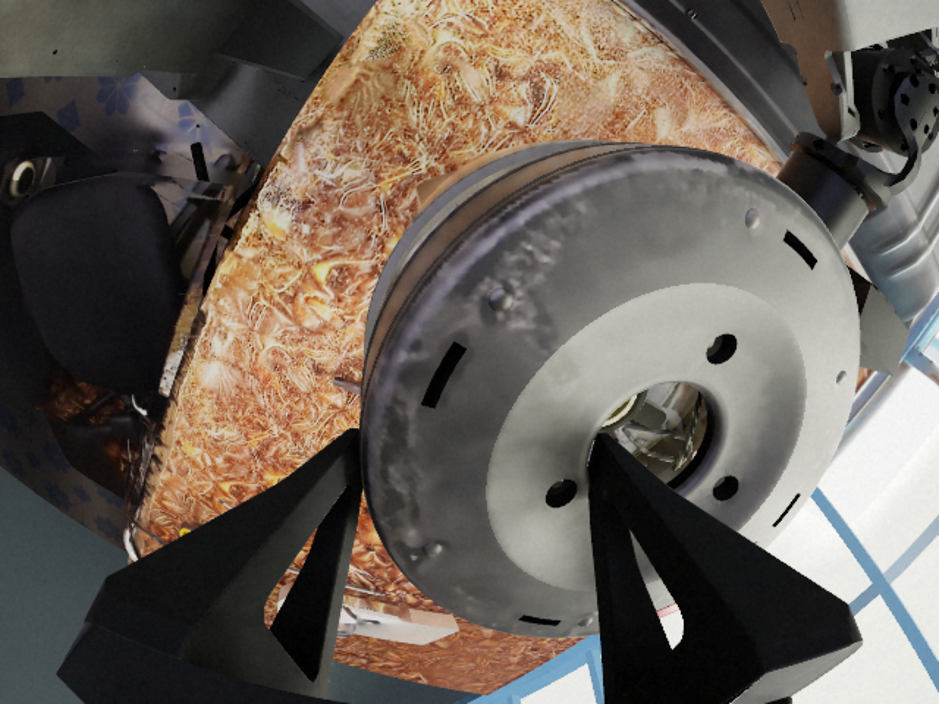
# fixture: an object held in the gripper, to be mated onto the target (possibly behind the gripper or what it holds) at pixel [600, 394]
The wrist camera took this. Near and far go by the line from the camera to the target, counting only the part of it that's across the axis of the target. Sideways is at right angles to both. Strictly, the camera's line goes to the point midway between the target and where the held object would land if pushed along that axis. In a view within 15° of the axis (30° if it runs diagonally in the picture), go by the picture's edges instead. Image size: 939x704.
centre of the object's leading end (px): (623, 410)
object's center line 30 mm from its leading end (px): (670, 467)
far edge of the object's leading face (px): (688, 539)
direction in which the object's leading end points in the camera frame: [-0.12, -0.37, 0.92]
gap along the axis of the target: 9.2 mm
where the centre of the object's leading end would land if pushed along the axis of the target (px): (614, 394)
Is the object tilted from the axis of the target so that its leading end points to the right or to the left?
left
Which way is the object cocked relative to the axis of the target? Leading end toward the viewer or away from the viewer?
away
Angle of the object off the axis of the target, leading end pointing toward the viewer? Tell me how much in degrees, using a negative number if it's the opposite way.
-2
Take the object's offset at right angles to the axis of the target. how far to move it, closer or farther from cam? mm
closer, 3.0 mm
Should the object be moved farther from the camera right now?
No
